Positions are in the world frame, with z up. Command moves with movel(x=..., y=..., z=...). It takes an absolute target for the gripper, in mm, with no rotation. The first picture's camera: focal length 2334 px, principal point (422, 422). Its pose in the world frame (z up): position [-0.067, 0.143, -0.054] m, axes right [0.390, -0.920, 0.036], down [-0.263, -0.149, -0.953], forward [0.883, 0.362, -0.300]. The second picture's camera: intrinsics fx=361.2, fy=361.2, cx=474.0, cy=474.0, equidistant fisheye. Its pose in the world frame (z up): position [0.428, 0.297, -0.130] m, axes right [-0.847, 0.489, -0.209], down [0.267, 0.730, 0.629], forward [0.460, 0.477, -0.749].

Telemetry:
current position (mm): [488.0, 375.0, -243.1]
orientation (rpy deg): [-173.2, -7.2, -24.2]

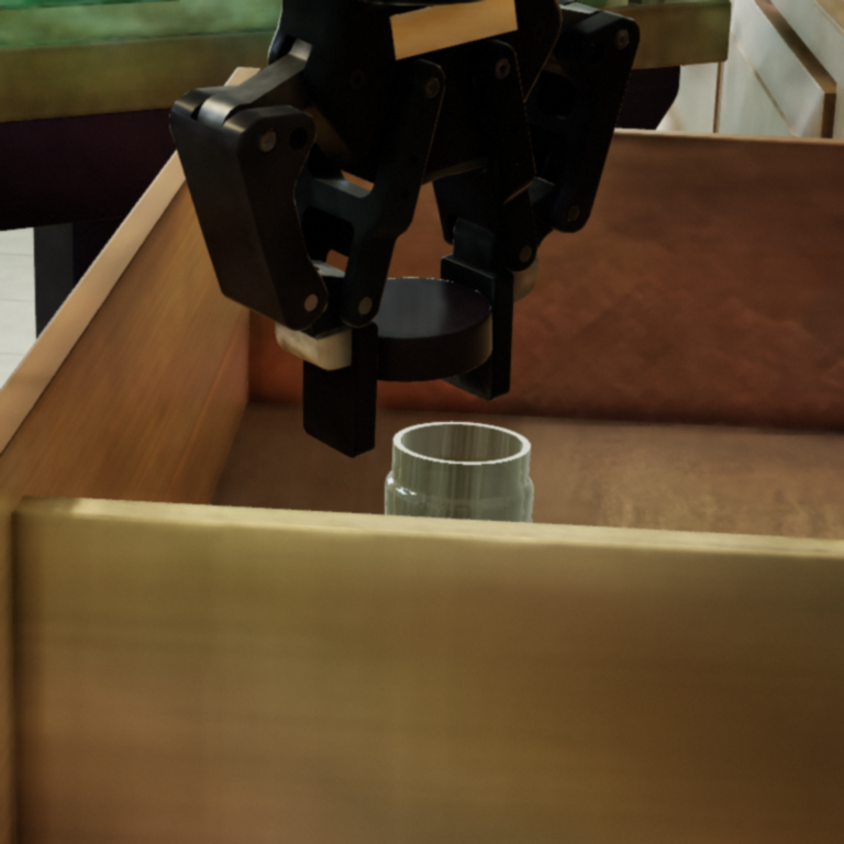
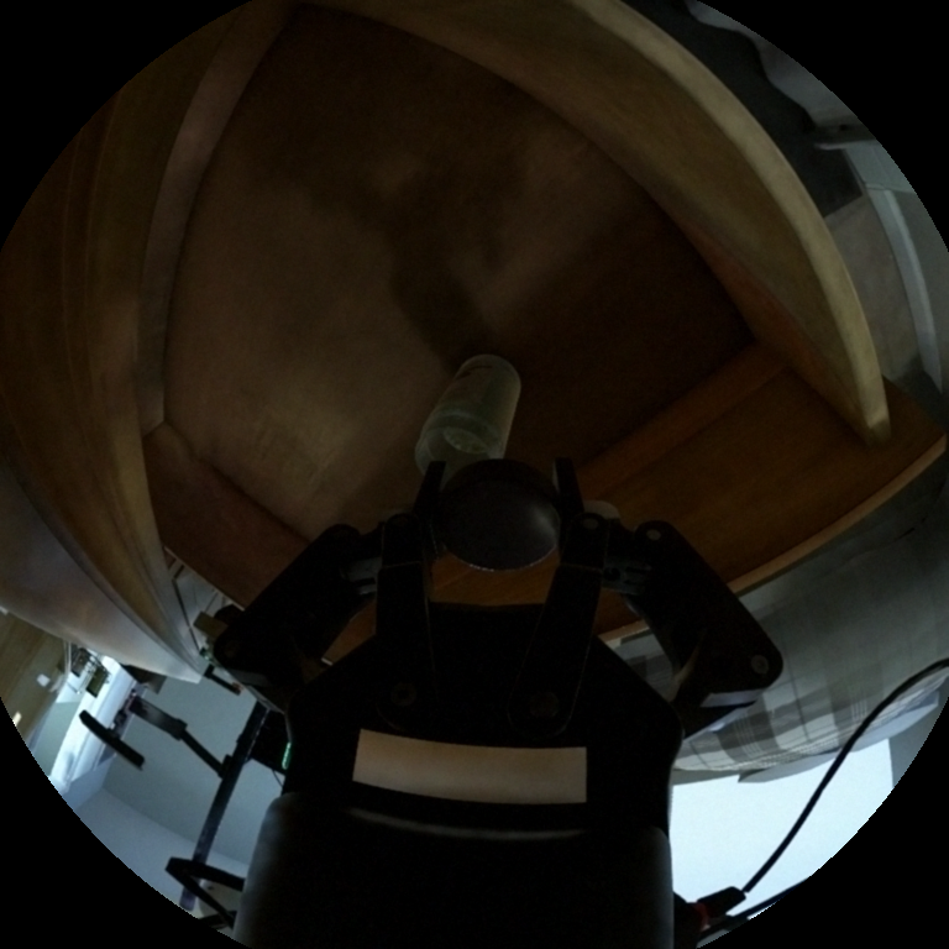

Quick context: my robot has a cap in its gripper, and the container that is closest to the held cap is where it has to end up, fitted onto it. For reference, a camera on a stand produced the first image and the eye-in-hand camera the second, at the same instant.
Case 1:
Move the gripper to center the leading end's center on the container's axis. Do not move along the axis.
movel(x=514.5, y=369.2, z=-243.1)
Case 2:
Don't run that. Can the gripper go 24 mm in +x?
movel(x=512.0, y=375.0, z=-243.1)
